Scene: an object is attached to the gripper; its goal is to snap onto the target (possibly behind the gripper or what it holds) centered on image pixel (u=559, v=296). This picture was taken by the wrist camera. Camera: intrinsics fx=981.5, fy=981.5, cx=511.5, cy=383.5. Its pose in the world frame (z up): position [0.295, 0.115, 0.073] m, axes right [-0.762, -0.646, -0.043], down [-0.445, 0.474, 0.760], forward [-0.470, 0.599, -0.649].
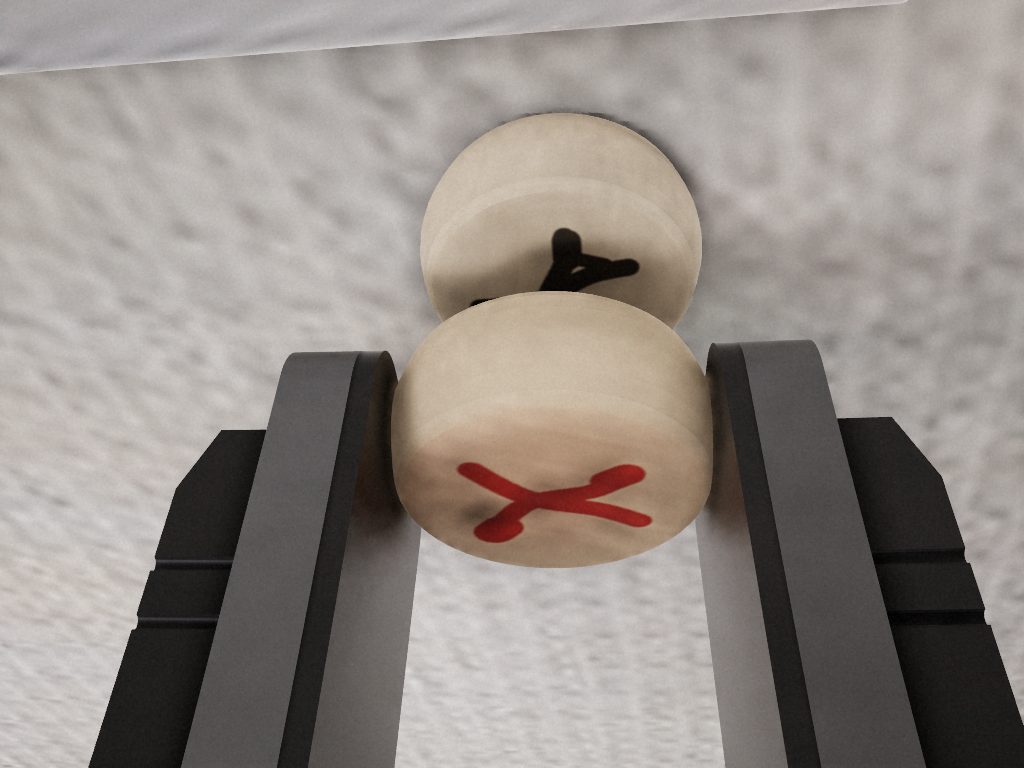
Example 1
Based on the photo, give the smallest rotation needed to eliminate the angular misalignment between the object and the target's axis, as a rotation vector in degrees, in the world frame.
[1, 2, 0]
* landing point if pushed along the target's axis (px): (554, 296)
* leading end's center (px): (552, 382)
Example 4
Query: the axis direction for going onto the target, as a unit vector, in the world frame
[0.00, 0.00, -1.00]
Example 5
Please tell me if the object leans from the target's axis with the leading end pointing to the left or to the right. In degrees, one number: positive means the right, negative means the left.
-1
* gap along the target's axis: 9.9 mm
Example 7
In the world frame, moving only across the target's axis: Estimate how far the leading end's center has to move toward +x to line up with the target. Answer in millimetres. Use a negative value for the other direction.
-0.3
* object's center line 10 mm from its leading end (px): (552, 488)
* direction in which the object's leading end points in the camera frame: [0.03, -0.79, 0.62]
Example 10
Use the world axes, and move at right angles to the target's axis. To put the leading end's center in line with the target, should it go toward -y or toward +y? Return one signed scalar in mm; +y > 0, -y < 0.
-0.4
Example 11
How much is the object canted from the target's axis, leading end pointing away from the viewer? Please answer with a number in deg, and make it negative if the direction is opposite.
-3
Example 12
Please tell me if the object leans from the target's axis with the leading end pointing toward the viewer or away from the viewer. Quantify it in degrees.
3° toward
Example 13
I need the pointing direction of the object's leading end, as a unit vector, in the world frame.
[0.04, -0.02, -1.00]
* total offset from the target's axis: 0.5 mm
